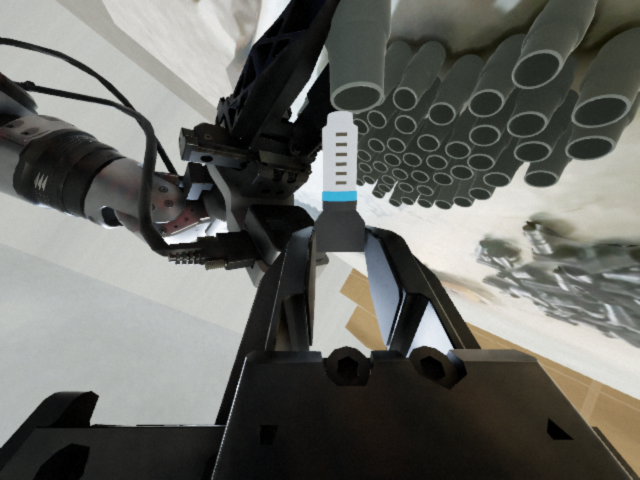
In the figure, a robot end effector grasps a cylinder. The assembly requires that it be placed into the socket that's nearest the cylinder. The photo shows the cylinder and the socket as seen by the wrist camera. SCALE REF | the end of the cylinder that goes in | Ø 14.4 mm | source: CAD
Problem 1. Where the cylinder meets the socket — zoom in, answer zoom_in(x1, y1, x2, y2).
zoom_in(200, 10, 430, 240)
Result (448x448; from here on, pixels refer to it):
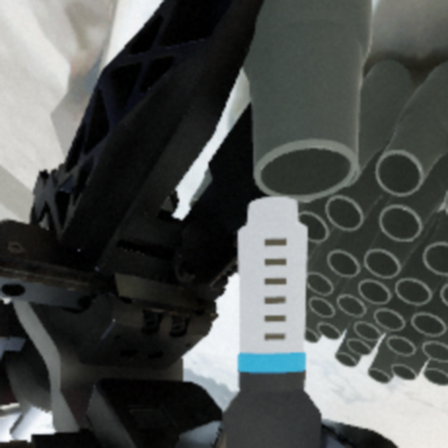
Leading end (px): (272, 204)
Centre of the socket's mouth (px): (304, 176)
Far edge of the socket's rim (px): (303, 199)
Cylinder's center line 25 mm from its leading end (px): (272, 328)
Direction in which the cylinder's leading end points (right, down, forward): [-0.02, -0.96, -0.26]
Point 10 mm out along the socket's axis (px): (304, 226)
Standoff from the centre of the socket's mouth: 5.2 mm
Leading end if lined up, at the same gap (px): (304, 202)
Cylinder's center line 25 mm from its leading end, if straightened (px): (273, 326)
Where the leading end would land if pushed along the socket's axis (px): (272, 178)

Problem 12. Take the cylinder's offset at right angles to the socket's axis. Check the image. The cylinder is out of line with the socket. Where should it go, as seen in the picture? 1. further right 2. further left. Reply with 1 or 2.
1

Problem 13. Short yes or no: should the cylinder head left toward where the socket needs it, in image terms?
No

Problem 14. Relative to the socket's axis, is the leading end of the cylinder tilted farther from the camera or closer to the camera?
Closer

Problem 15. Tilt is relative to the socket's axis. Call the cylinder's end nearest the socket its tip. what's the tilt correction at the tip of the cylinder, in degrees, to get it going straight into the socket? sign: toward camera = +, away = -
-11.0°

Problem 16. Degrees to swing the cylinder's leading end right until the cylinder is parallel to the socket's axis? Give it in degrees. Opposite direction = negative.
-1.4
